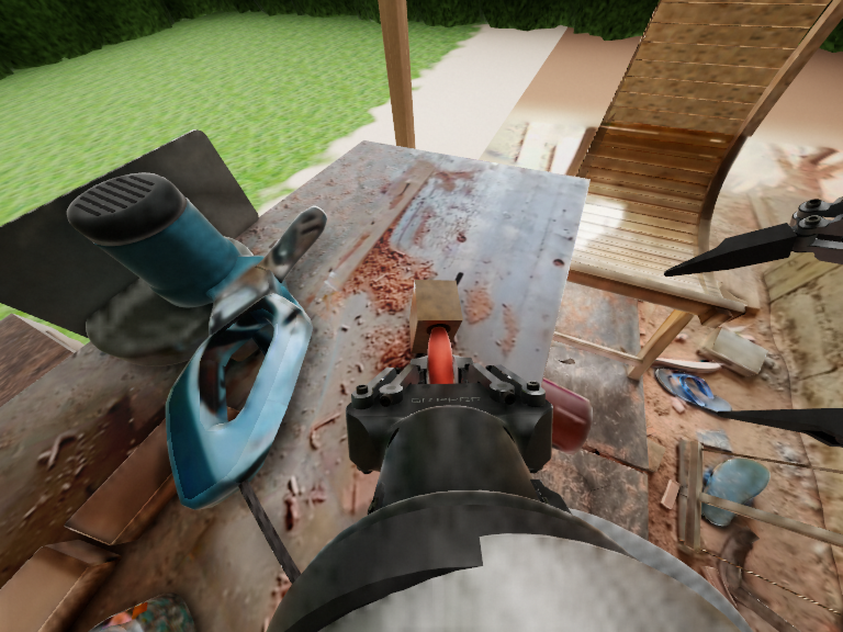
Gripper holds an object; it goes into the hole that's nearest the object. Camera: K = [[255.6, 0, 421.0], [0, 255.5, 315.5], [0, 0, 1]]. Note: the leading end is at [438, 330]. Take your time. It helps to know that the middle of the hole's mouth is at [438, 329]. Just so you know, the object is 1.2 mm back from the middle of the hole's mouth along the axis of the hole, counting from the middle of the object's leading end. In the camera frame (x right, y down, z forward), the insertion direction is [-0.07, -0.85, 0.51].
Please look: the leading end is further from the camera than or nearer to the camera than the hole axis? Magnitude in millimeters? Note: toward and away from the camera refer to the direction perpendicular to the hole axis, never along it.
Unclear from this view: probably between 9.0 mm nearer and 1.0 mm further. A closer look or another angle would help.
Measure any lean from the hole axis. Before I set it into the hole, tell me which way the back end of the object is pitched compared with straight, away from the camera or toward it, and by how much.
Toward the camera by 5°
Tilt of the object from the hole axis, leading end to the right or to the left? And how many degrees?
Right, 3°
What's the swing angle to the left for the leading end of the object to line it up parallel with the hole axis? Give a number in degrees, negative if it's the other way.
3
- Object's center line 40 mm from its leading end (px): [440, 369]
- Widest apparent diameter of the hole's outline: 26 px
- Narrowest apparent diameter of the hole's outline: 12 px
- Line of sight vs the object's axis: 58°
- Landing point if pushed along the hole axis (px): [438, 329]
